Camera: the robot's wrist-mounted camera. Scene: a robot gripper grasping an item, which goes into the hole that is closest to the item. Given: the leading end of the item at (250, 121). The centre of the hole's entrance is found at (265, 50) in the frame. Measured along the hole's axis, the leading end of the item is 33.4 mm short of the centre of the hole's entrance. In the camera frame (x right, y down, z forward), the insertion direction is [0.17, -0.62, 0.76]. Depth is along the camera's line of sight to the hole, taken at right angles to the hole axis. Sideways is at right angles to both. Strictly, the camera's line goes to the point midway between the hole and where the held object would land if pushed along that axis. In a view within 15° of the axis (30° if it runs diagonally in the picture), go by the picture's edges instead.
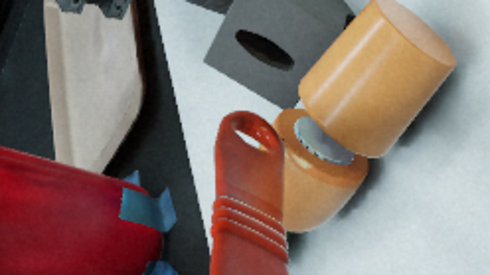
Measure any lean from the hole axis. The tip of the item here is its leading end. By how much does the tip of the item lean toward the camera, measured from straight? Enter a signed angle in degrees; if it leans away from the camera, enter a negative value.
-9.1°
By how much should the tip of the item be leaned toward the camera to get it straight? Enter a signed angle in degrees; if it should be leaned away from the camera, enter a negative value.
9.1°
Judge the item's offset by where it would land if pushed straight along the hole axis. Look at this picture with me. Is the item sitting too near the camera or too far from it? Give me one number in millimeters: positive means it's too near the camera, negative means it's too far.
-9.7 mm
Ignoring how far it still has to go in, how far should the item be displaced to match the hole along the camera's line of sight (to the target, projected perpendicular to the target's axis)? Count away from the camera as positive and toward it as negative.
-9.7 mm
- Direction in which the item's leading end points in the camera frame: [-0.05, -0.57, 0.82]
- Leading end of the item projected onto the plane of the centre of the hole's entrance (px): (267, 79)
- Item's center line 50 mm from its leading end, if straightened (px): (214, 206)
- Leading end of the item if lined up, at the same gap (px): (247, 90)
